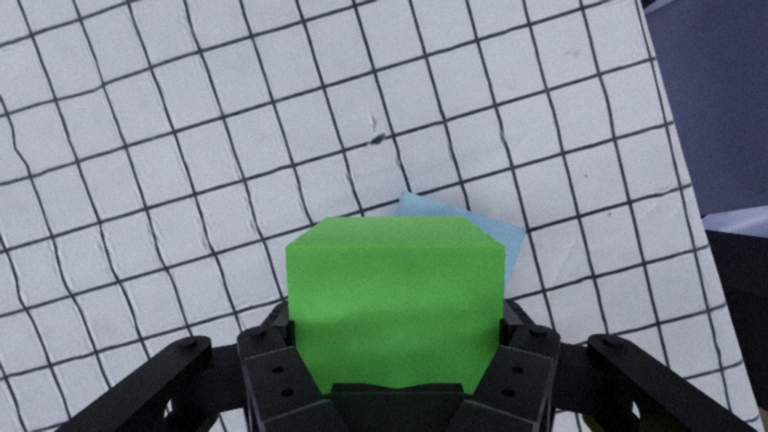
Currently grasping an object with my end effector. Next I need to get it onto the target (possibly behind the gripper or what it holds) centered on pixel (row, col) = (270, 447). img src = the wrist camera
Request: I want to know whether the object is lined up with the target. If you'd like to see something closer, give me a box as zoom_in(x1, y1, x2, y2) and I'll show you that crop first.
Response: zoom_in(210, 2, 640, 432)
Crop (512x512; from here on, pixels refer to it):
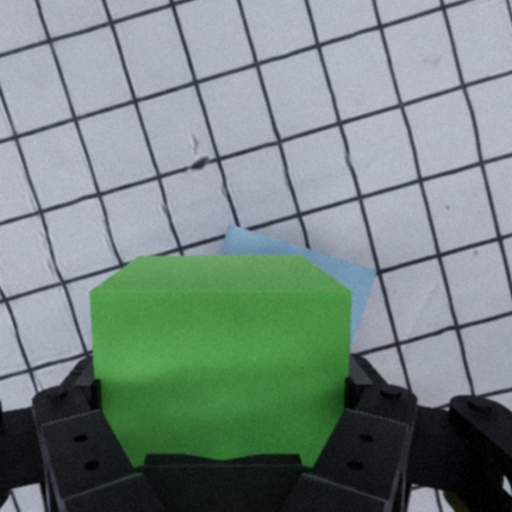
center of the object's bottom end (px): (220, 332)
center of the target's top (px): (282, 319)
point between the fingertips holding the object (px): (221, 366)
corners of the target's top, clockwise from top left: (233, 224), (379, 270), (329, 411), (188, 367)
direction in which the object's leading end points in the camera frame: [0.03, -0.13, 0.99]
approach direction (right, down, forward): [0.01, -0.08, 1.00]
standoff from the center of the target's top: 8.6 mm
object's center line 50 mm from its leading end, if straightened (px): (223, 372)
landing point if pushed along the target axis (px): (220, 327)

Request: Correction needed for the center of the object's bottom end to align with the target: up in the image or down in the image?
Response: up

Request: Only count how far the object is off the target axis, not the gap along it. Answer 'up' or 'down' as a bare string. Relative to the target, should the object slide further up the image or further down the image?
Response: up

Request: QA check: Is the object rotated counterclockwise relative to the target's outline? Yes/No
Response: Yes

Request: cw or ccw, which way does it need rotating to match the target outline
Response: cw

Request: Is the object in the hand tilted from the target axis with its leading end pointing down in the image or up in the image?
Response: up
